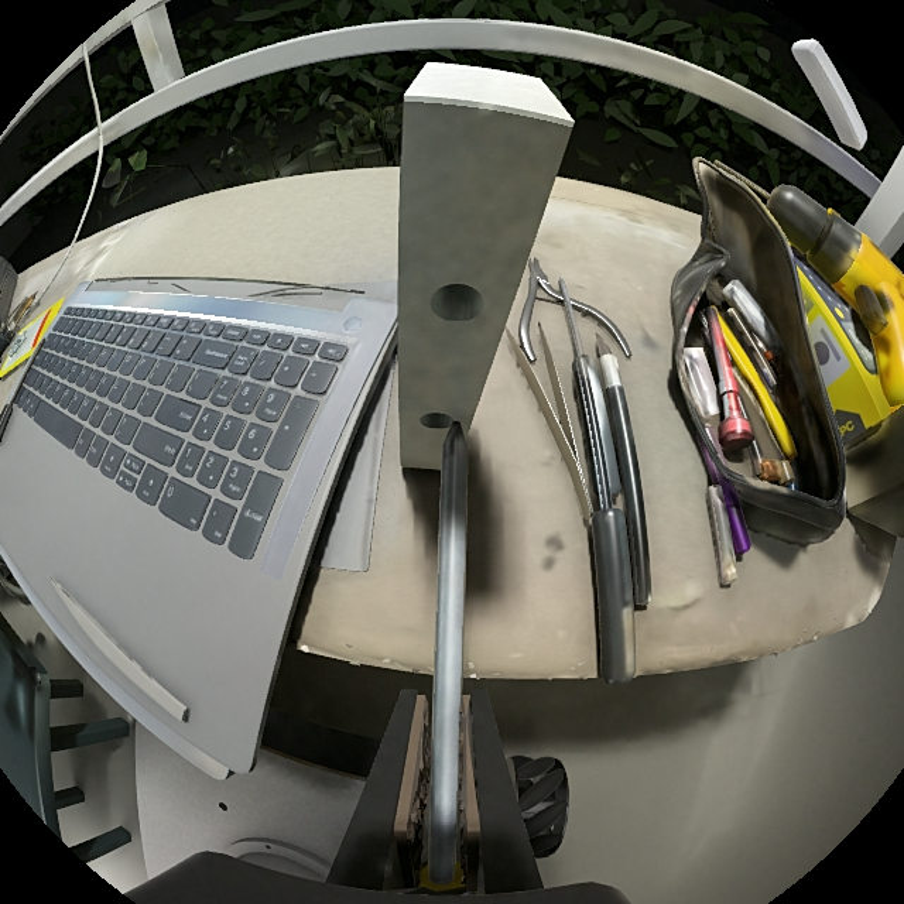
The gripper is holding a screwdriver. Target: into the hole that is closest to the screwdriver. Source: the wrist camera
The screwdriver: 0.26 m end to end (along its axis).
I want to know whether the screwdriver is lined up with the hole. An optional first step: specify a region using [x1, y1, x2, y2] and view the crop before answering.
[360, 380, 510, 530]
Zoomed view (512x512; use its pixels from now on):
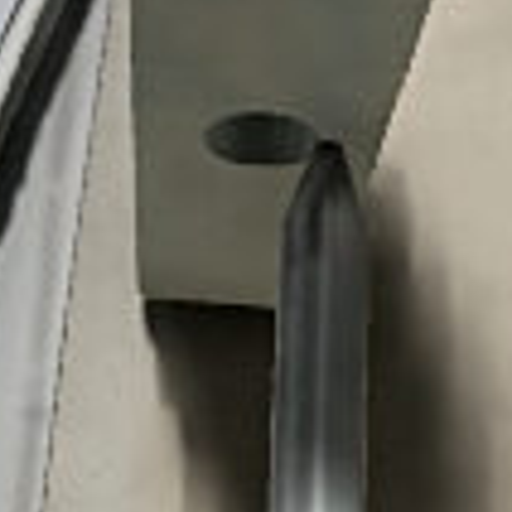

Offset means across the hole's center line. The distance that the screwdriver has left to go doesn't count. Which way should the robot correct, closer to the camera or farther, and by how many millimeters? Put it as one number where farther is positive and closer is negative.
+2.6 mm

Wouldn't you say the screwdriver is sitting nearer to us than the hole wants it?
Yes

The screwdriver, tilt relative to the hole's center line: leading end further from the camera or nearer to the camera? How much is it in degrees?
0 degrees

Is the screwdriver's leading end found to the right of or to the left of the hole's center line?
right
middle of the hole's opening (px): (261, 141)
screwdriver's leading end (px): (327, 138)
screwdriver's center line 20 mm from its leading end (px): (321, 348)
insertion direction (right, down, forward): [0.04, -0.92, 0.39]
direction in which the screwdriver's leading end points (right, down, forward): [0.03, -0.92, 0.39]
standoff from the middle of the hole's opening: 0.8 mm
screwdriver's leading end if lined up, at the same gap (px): (261, 148)
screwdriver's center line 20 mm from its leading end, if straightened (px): (318, 348)
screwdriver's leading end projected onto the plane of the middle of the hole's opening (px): (327, 131)
